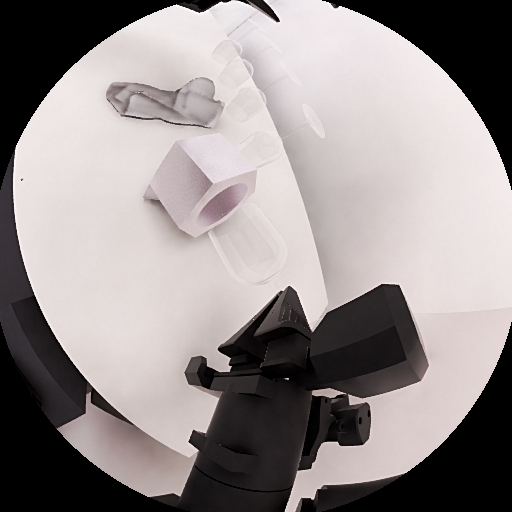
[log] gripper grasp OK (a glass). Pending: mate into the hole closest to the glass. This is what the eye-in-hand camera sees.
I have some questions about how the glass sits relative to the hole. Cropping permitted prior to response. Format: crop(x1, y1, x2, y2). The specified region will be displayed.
crop(160, 130, 330, 300)
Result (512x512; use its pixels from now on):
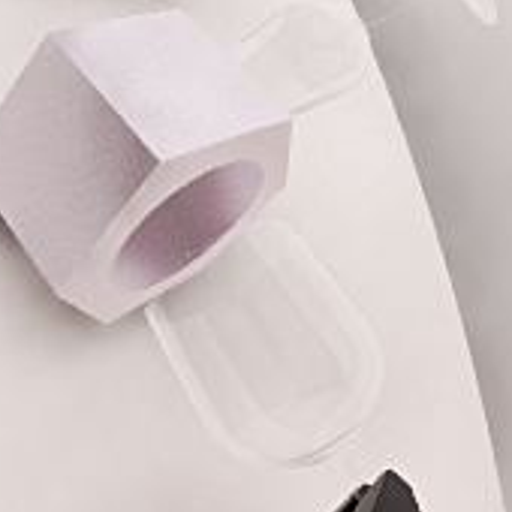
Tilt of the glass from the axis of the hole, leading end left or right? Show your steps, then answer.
Leading end at (220, 272)
50 mm back along its center line: (306, 404)
If it were straight, that would be at (320, 394)
The difference has a component of 17.3 px left
At about 3.28 px/mm, that's 17.3 / 3.28 = 5.3 mm
Its back end leans asin(5.3 / 50) = 6° that way, so its leading end points right
=> right
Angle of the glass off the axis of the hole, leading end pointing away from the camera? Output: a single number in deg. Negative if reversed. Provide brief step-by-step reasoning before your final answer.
If it were straight, the glass would be seen about 76° from end-on
It's seen about 70° from end-on
Its back end leans 76 - 70 = 6° toward the camera, so its leading end points away from the camera
=> 6
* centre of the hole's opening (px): (188, 230)
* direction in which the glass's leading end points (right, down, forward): [-0.54, -0.83, 0.12]
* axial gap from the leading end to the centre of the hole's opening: 14.5 mm
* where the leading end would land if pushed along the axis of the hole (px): (192, 238)
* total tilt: 8°
